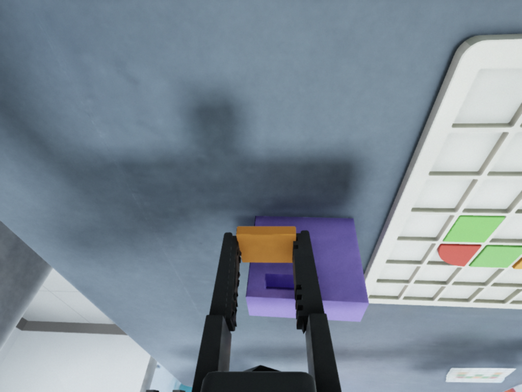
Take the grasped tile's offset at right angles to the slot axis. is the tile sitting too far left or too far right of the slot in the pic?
too far left

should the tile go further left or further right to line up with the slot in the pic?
further right

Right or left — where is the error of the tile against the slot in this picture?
Left

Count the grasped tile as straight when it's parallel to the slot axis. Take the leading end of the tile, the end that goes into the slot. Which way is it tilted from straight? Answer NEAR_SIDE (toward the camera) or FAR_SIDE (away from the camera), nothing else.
FAR_SIDE

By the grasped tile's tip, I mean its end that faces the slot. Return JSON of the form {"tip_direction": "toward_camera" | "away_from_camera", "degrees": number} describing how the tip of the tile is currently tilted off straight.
{"tip_direction": "away_from_camera", "degrees": 4}

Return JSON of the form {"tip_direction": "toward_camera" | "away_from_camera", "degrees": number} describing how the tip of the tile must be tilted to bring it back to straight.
{"tip_direction": "toward_camera", "degrees": 4}

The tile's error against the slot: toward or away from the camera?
Toward

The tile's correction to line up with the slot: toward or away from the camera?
Away

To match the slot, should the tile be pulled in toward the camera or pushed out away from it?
Pushed out

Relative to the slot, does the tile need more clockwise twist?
Yes.

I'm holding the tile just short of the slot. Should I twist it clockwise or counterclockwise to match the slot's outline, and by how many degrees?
Clockwise, 2 degrees.
